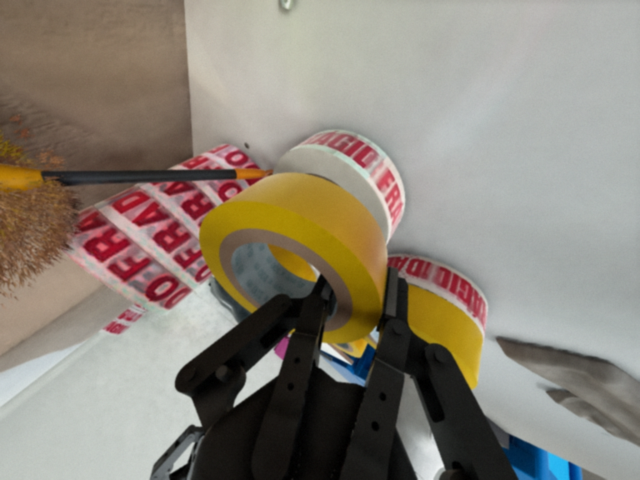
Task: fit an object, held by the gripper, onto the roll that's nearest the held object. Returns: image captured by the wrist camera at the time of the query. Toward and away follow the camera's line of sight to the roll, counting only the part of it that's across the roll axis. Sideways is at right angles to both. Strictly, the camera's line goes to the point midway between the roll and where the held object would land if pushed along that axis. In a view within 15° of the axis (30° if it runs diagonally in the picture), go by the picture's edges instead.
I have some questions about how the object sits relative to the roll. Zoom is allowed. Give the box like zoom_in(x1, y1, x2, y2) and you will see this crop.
zoom_in(170, 0, 560, 390)
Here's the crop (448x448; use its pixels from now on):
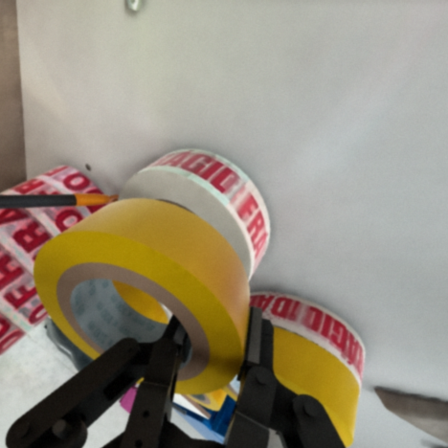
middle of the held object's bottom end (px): (156,287)
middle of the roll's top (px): (175,248)
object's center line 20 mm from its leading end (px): (144,306)
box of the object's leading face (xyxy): [80, 198, 249, 344]
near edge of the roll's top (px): (218,198)
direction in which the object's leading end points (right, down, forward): [0.35, -0.59, 0.73]
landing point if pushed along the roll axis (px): (192,247)

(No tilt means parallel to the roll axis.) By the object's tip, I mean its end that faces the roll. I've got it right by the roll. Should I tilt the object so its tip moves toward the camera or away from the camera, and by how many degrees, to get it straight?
Tip toward the camera, 17°

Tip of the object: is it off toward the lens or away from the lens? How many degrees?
Away from the lens, 17°

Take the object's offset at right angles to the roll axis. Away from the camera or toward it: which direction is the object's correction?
Away from the camera.

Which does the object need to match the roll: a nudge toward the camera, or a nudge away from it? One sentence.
It needs a nudge away from the camera.

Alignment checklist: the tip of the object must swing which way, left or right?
right

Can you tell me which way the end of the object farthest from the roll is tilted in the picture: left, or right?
Right
